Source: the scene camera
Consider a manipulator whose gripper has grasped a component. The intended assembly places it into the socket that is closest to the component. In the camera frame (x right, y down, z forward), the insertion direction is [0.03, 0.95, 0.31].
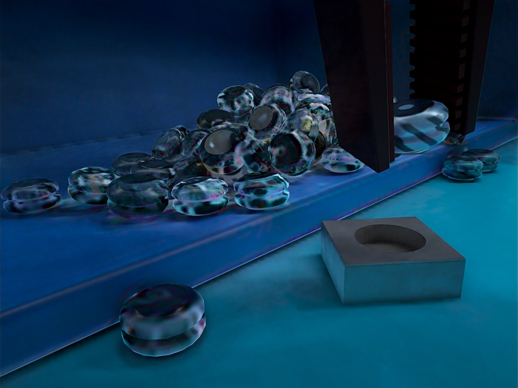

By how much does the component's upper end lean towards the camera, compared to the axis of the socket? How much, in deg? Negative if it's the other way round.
11.2

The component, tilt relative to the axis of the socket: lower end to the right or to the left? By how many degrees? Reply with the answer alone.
right, 10.7 degrees

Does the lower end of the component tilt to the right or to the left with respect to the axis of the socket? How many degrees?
right, 10.7 degrees

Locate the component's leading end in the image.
(410, 143)

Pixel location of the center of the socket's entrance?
(389, 237)

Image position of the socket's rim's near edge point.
(387, 252)

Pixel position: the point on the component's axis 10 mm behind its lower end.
(406, 113)

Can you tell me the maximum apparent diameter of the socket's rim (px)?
72 px

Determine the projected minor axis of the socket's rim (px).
27 px

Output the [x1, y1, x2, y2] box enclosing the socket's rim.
[354, 224, 426, 252]

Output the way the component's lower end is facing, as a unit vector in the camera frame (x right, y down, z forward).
[0.27, 0.87, 0.40]

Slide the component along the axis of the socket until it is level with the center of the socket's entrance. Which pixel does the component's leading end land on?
(402, 239)

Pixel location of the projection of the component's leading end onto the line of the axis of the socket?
(396, 143)

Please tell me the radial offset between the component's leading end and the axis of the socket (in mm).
4.2 mm

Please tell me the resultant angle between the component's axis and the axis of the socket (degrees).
15.5 degrees
